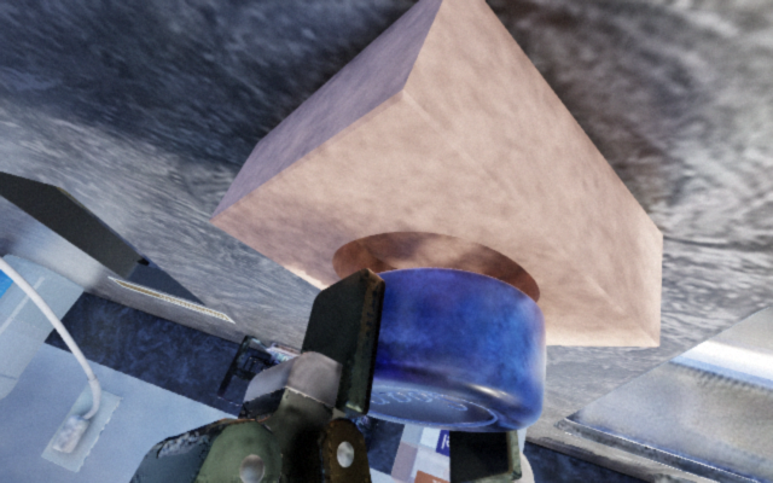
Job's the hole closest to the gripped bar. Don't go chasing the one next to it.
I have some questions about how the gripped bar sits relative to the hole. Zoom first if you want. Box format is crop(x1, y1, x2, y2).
crop(290, 93, 680, 483)
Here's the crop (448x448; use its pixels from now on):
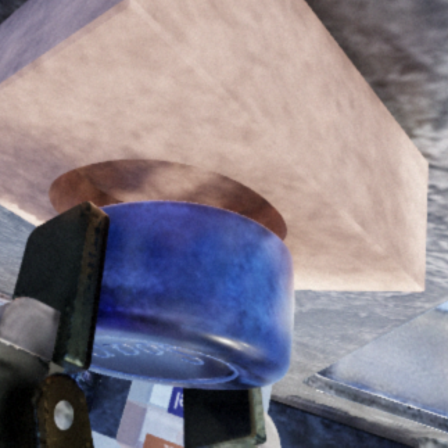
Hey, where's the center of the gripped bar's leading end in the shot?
x=157, y=252
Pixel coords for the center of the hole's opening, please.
x=154, y=218
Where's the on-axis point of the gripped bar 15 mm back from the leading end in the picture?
x=147, y=305
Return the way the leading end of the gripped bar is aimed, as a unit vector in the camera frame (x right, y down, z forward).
[0.23, -0.82, 0.52]
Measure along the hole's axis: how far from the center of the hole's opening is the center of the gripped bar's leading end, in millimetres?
10.9 mm
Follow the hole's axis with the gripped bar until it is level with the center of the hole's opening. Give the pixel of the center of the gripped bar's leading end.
x=168, y=217
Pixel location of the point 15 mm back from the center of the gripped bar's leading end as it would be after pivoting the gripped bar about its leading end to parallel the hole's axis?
x=141, y=304
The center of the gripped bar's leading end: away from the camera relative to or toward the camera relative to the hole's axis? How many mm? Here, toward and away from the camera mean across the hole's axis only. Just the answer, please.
3.3 mm toward
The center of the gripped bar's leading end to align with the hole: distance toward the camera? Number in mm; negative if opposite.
-3.3
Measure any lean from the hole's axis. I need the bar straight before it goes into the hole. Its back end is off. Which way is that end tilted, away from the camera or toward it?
Toward the camera.
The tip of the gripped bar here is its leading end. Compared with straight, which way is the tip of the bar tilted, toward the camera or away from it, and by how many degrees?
Away from the camera, 4°
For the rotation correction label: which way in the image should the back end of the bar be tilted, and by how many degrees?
Left, 5°
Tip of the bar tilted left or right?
Left
